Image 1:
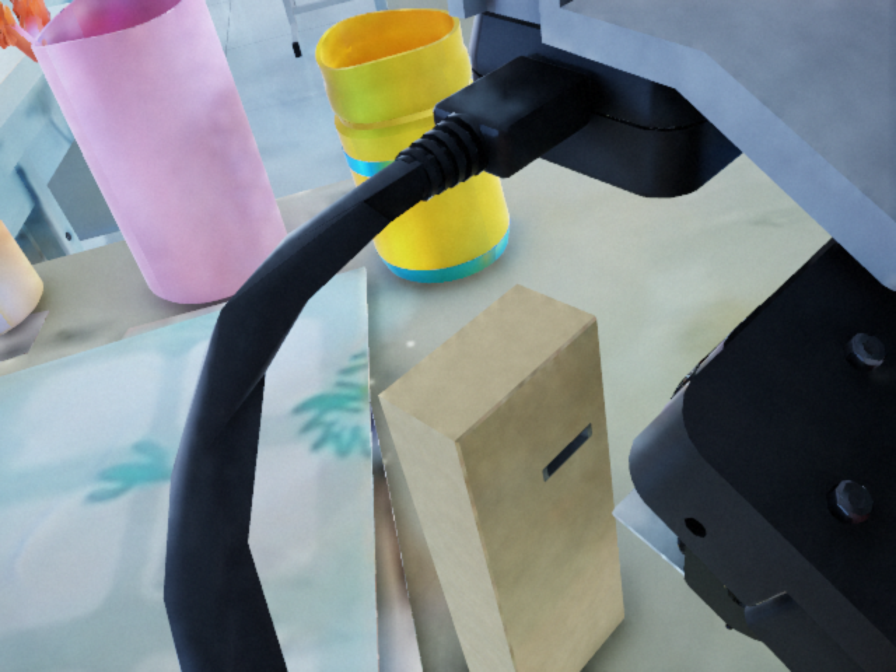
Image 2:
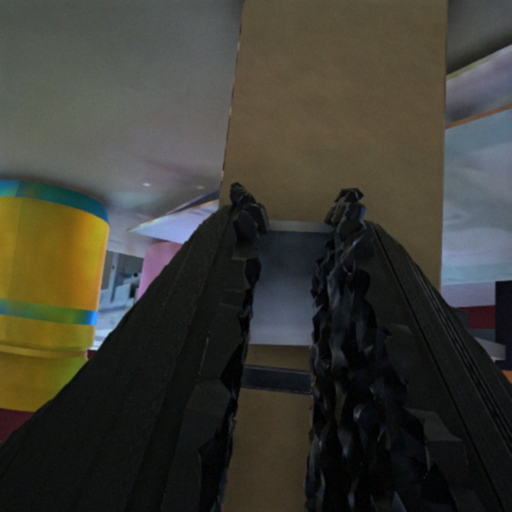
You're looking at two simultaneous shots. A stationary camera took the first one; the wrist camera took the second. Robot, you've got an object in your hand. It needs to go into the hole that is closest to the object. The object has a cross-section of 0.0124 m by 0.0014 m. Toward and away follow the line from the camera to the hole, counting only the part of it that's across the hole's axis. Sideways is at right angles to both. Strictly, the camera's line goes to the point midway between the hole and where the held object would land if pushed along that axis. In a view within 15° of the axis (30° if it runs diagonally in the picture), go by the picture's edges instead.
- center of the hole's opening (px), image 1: (567, 452)
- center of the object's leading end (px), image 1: (629, 493)
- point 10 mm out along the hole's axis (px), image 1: (603, 471)
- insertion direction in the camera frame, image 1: [-0.70, -0.35, 0.62]
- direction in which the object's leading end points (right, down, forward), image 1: [-0.70, -0.59, 0.40]
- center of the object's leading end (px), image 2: (272, 340)
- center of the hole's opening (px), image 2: (277, 379)
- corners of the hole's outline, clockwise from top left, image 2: (238, 365), (317, 373), (316, 393), (236, 385)
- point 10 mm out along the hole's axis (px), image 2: (279, 379)
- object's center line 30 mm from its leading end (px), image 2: (296, 232)
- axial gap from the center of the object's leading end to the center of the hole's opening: 0.0150 m
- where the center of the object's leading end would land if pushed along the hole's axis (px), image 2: (270, 347)
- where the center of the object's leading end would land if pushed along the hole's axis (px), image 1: (575, 463)

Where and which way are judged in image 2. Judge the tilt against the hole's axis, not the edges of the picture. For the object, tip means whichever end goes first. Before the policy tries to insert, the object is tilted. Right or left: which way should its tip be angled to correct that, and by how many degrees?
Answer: Right, 4 degrees

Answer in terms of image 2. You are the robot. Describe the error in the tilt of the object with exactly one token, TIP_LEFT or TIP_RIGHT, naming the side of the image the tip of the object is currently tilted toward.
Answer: TIP_LEFT

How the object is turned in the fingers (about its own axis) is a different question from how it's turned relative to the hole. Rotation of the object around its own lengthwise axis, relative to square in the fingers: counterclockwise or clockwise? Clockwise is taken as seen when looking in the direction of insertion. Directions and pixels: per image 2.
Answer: counterclockwise

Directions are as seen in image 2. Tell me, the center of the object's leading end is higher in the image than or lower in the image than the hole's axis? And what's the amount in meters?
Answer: higher, 0.0058 m

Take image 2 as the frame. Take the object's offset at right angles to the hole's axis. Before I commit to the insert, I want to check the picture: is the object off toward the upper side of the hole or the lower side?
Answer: It's off toward the upper side in the picture.

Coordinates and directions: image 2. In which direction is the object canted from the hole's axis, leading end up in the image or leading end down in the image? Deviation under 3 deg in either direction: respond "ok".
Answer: down

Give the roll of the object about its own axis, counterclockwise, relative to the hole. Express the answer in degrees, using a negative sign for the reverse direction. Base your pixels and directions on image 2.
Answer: 5

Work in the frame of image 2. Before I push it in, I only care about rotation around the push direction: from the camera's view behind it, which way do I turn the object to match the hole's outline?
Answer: Clockwise

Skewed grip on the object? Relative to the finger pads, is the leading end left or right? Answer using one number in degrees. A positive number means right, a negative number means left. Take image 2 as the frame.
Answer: 0

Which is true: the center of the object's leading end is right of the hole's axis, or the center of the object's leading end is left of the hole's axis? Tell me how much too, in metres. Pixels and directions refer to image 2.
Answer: left, 0.0012 m

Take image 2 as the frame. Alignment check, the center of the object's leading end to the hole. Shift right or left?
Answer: right
